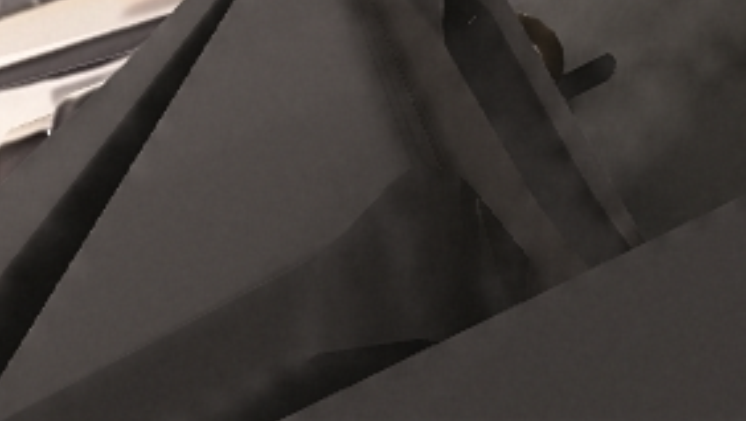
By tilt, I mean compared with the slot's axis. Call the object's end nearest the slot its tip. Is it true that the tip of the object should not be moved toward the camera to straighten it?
Yes
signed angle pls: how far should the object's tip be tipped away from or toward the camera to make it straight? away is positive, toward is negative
+10.5°
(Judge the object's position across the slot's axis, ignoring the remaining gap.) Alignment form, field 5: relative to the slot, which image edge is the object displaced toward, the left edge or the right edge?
Left edge
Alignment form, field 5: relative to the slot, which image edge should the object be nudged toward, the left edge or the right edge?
Right edge
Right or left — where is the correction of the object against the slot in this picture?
Right
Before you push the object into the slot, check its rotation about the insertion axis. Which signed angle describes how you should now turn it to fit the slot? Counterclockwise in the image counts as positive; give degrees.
-17.5°
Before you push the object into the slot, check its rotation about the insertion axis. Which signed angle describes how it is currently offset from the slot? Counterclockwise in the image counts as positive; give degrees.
+17.5°
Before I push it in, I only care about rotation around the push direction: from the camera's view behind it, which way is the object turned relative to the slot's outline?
Counterclockwise
